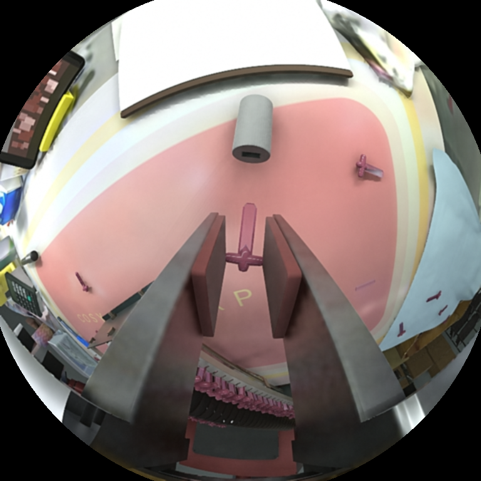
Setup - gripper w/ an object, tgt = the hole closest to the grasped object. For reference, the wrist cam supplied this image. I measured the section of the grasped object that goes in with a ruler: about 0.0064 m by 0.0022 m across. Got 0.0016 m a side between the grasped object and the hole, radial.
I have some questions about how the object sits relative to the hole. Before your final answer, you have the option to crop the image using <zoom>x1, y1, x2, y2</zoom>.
<zoom>150, 110, 340, 300</zoom>
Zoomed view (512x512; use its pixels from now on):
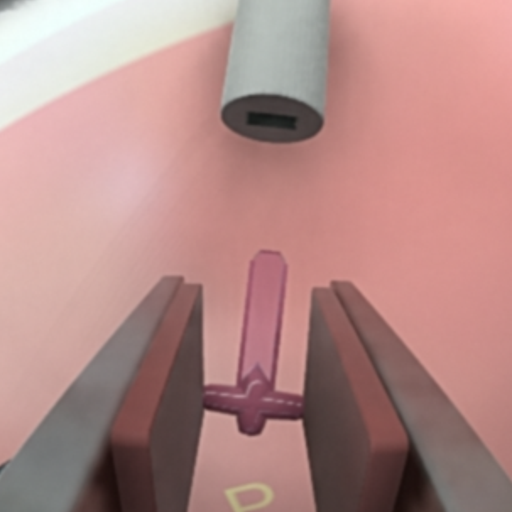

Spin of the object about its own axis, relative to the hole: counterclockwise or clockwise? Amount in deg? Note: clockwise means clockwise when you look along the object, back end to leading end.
0 deg

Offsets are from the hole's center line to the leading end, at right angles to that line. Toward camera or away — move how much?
4.4 mm away from the camera.

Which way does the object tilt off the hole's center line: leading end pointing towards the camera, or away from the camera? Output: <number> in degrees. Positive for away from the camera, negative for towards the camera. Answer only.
-1
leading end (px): (270, 252)
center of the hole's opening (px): (271, 120)
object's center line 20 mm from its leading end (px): (257, 369)
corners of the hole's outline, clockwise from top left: (247, 111), (297, 117), (294, 129), (247, 124)
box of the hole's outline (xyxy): [247, 111, 297, 129]
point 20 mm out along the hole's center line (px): (261, 215)
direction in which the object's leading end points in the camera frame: [0.11, -0.99, 0.01]
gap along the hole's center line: 27.8 mm
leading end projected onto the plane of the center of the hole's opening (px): (284, 110)
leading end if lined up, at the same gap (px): (256, 256)
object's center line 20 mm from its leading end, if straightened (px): (257, 369)
